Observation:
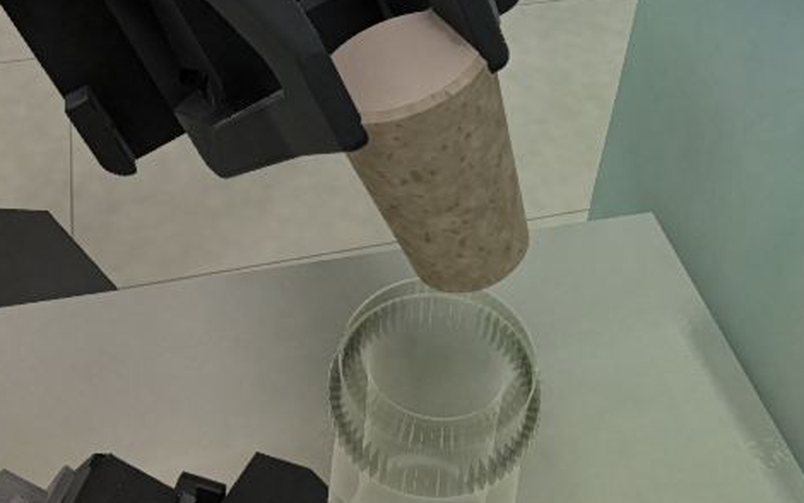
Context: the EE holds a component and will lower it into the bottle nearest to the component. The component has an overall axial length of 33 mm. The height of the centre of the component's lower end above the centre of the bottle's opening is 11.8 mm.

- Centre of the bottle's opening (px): (439, 347)
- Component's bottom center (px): (472, 252)
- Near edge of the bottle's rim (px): (429, 415)
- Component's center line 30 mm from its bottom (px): (407, 81)
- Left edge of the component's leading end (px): (415, 259)
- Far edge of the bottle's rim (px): (447, 287)
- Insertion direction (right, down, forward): [-0.06, 0.76, 0.64]
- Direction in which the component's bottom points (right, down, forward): [0.30, 0.78, 0.55]
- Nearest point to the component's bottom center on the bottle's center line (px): (445, 293)
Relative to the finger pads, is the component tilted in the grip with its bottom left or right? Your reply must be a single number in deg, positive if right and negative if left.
-3
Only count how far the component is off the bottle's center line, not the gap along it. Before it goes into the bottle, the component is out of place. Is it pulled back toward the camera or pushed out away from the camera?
Pushed out
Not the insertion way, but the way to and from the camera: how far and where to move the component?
8 mm closer to the camera
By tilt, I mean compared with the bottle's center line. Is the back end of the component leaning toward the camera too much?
No
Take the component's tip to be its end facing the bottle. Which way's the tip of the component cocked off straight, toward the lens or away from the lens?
Toward
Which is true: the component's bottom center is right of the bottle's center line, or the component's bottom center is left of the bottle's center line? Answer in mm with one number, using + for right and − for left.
3
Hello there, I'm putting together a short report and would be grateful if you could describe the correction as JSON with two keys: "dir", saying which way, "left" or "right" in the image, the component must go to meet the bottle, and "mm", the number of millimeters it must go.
{"dir": "left", "mm": 3}
